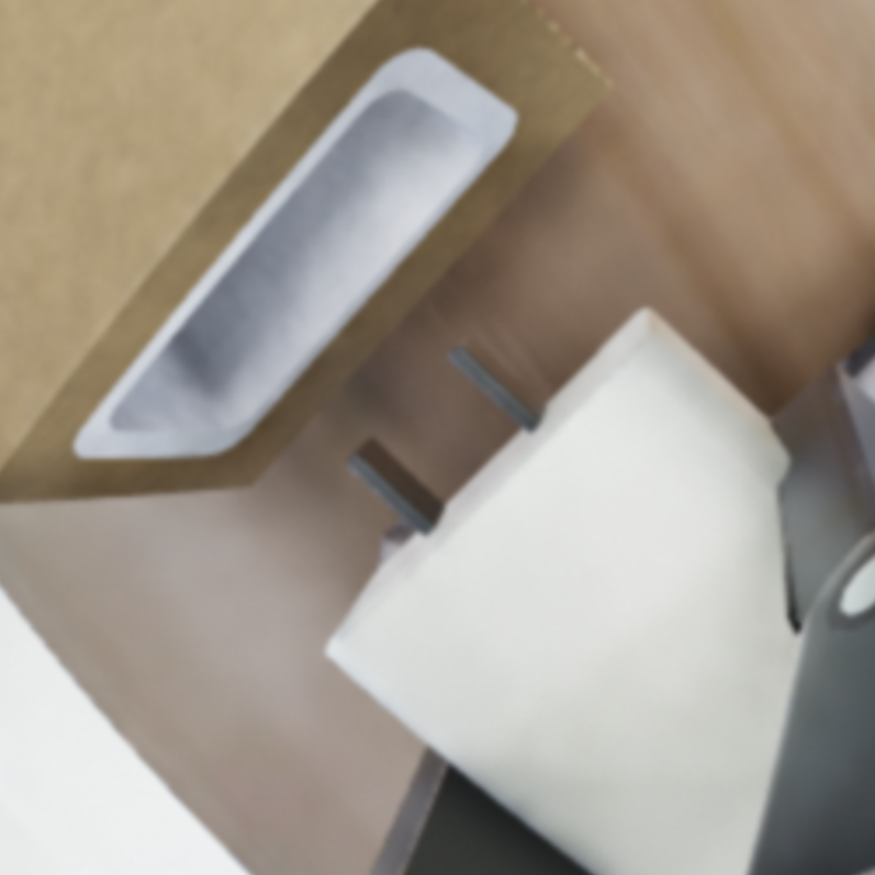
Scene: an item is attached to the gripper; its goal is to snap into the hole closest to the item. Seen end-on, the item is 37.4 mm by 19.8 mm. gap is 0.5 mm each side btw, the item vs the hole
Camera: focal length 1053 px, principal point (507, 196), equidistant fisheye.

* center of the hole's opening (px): (300, 282)
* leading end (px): (408, 398)
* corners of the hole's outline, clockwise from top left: (389, 79), (494, 143), (238, 431), (95, 431)
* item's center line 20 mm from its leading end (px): (583, 560)
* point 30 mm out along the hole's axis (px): (530, 548)
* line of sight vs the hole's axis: 63°
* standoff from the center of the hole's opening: 14 mm
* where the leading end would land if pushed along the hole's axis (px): (311, 284)
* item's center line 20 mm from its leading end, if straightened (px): (570, 579)

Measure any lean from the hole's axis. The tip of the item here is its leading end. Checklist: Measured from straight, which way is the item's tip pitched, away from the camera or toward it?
The tip is pitched 18° toward the camera.

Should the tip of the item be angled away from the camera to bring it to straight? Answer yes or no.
yes

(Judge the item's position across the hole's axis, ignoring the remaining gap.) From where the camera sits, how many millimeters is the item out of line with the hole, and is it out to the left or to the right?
1 mm, to the right

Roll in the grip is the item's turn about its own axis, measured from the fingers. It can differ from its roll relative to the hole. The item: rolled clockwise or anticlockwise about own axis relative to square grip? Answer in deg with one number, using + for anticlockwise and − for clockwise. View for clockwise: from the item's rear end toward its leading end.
-9

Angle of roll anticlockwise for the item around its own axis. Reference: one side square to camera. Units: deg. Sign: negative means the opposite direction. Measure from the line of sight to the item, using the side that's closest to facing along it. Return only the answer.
+17

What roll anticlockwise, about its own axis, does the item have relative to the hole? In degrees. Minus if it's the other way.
-2

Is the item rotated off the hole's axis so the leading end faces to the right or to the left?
left

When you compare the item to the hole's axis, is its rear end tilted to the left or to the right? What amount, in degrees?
6° right

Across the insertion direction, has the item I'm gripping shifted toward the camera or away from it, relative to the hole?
It has shifted away from the camera.

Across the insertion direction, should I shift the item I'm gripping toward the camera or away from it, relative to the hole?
I should shift it toward the camera.
